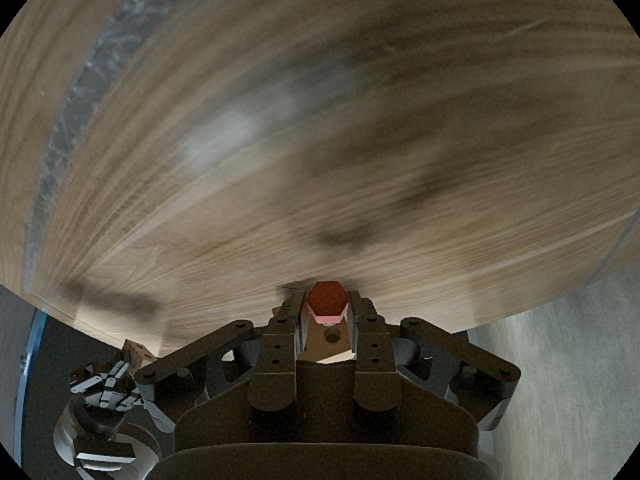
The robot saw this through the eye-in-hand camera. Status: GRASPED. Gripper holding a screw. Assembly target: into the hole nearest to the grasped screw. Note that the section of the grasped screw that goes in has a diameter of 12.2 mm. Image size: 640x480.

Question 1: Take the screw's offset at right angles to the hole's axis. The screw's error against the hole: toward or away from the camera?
Away

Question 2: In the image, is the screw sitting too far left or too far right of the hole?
Left

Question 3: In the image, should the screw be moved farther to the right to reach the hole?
Yes
